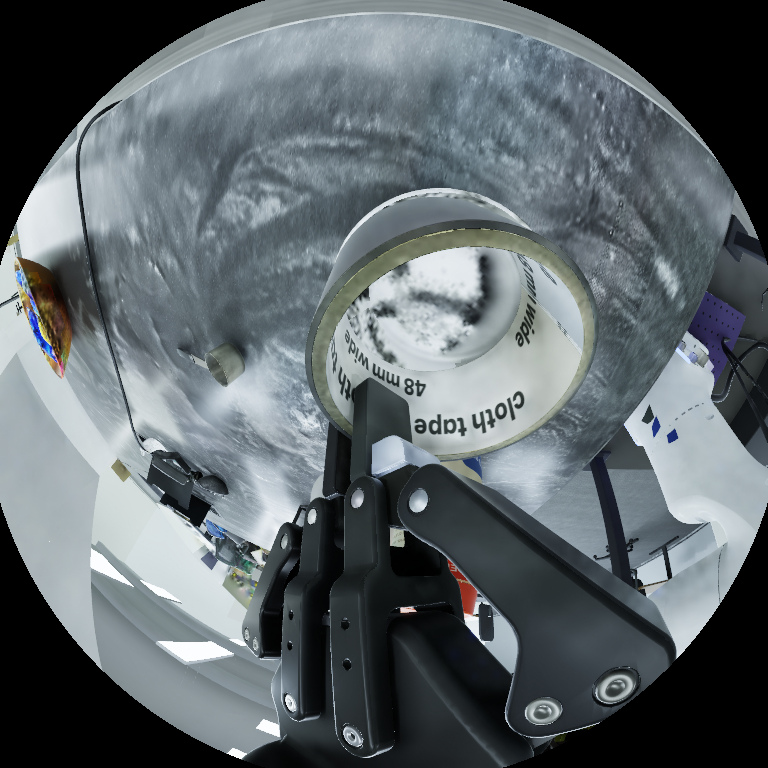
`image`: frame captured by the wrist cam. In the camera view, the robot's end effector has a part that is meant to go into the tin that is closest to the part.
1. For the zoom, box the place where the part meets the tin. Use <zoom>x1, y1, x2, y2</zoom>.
<zoom>310, 40, 760, 490</zoom>
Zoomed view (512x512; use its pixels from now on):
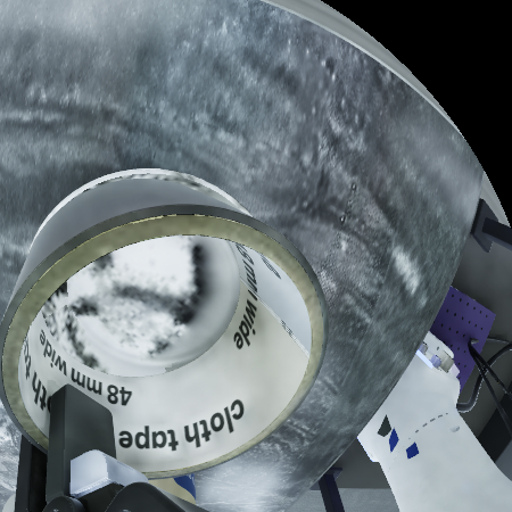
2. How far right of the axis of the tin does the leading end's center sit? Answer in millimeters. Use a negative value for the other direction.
-3.4
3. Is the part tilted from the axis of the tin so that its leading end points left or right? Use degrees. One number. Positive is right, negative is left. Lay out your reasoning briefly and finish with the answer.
Leading end at x=143, y=297
30 mm back along its center line: x=161, y=343
If it were straight, that would be at x=137, y=334
The difference has a component of 24.8 px right
At about 3.49 px/mm, that's 24.8 / 3.49 = 7.1 mm
Its back end leans asin(7.1 / 30) = 14° that way, so its leading end points left
Answer: -14
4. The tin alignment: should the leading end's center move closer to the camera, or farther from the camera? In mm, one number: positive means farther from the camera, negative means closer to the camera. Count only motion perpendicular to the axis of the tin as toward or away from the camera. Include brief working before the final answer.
Leading end at x=143, y=297, tin at x=151, y=306
Gap along the axis ≈ 19.5 mm
Pushed straight in, it lands at x=146, y=281
Its miss has a component of 24.1 px closer to the camera
Scale that way ≈ 2.16 px/mm
Offset = 24.1 / 2.16 = 11.2 mm
Answer: 11.2
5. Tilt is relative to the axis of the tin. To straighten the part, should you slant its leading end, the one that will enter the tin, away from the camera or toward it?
away
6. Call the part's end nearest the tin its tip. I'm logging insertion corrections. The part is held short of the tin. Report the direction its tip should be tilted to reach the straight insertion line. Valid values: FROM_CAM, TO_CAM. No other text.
FROM_CAM
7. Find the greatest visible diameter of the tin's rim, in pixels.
251 px
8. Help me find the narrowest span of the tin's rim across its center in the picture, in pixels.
231 px
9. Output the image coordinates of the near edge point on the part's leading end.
x=157, y=177
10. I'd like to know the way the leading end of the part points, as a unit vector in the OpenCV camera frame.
[-0.01, -0.68, 0.73]
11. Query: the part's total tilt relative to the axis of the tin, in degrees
15°
